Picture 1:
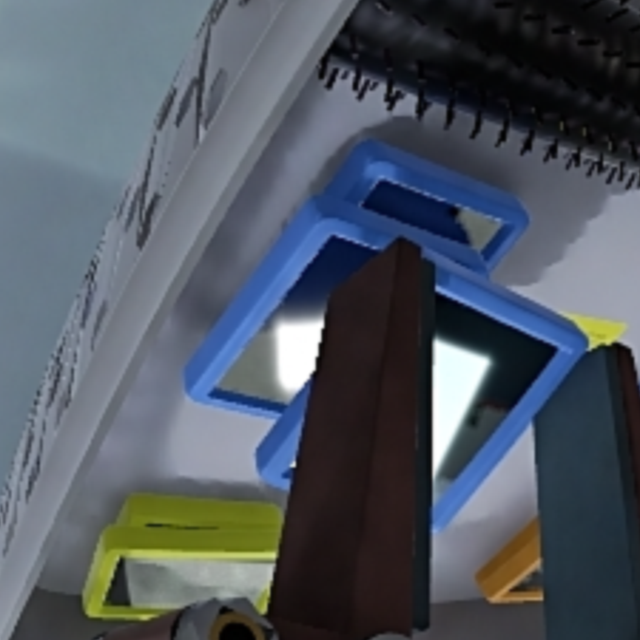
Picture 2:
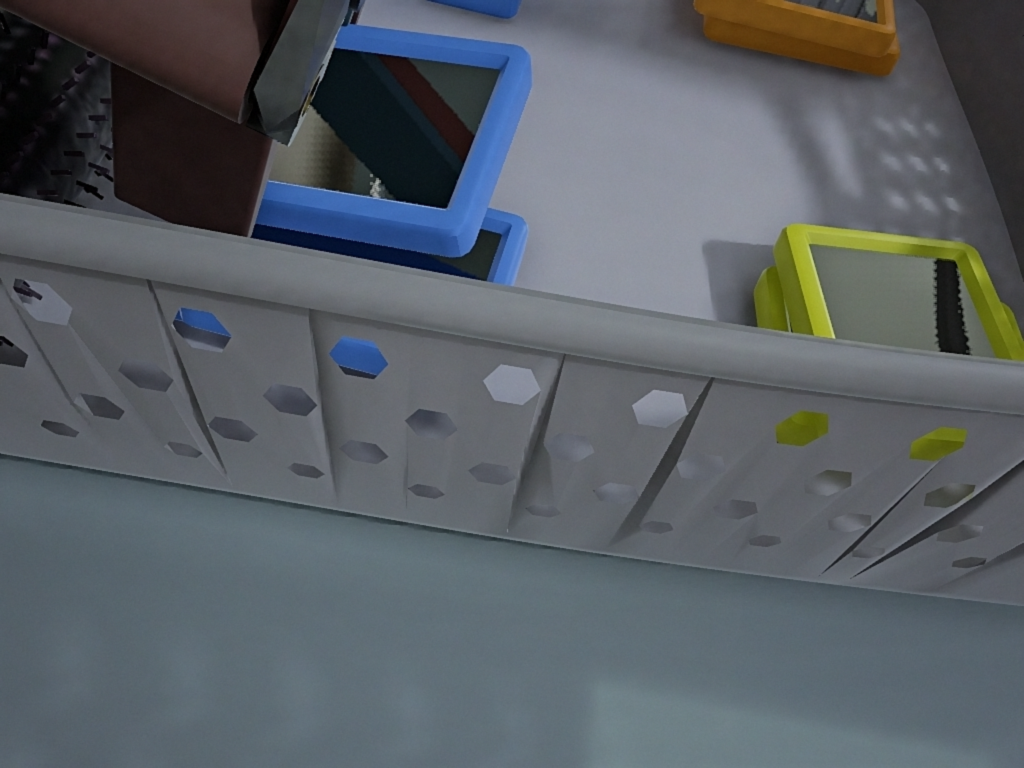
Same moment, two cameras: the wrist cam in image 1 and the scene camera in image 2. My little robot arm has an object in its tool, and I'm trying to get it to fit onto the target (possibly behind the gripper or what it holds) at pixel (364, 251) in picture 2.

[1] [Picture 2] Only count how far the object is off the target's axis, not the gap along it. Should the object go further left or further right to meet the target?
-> right

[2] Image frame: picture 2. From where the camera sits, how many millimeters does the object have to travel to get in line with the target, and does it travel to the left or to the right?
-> 1.7 mm, to the right

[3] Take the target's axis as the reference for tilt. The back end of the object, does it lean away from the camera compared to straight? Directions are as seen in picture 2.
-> No

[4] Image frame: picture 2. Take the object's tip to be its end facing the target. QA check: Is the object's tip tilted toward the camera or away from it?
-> The tip is tilted 9° away from the camera.

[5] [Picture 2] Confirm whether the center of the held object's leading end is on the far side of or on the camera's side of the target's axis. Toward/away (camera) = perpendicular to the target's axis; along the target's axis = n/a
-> Far side

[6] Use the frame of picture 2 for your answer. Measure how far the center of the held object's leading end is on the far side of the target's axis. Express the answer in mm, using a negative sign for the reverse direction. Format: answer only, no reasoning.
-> 10.6

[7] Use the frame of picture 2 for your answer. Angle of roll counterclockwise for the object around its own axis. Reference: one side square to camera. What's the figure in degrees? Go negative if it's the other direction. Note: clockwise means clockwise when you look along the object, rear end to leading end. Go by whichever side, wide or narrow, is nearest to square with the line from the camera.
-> -32

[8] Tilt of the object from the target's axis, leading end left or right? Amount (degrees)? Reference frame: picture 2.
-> Right, 13°

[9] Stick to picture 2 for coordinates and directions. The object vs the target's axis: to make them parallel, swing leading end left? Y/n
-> Yes

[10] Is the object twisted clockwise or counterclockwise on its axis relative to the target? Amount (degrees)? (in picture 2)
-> Clockwise, 2°

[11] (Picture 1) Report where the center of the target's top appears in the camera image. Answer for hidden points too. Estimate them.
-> x=339, y=341

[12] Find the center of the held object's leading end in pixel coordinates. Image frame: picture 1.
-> x=418, y=393

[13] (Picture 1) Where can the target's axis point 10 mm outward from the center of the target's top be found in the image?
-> x=353, y=380

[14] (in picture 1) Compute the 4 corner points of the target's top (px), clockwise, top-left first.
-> x=328, y=212, x=498, y=273, x=348, y=438, x=180, y=401

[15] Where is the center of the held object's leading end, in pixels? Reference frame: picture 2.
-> x=356, y=142

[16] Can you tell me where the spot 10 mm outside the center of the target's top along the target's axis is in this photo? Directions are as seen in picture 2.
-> x=365, y=207

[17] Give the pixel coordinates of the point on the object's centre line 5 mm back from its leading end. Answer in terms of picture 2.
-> x=350, y=120

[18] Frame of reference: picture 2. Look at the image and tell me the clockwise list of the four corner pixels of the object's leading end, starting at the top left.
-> x=263, y=41, x=537, y=77, x=469, y=264, x=166, y=211

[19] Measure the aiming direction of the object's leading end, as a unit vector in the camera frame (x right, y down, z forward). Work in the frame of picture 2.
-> [0.08, 0.50, 0.86]

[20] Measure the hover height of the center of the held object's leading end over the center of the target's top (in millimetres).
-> 15.3 mm

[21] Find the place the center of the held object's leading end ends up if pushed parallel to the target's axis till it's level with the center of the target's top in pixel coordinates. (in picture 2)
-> x=355, y=211

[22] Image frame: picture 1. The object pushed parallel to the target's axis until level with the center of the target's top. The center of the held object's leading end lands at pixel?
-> x=391, y=335

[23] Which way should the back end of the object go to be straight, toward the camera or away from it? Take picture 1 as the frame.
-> Away from the camera, by 16°.

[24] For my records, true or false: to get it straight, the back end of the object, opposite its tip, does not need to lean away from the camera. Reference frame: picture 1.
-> False
